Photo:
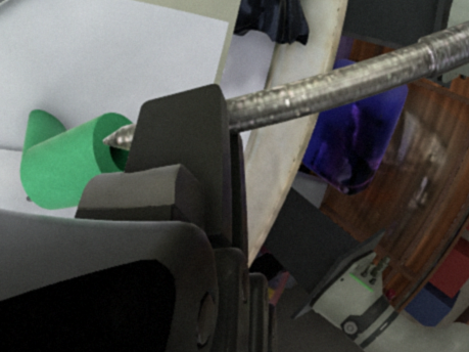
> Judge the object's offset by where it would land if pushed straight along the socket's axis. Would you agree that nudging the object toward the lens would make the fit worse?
Yes
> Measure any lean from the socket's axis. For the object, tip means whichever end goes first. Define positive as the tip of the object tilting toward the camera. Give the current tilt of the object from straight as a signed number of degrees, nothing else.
7
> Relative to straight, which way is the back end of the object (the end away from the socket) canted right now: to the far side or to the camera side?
Far side
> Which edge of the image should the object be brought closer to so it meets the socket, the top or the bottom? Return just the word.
bottom
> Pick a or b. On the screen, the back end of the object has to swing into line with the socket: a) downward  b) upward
b
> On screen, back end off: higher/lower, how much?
Lower, 9°
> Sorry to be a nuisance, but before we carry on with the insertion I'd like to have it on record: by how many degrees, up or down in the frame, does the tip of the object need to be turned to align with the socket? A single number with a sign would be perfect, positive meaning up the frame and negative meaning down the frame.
-9°
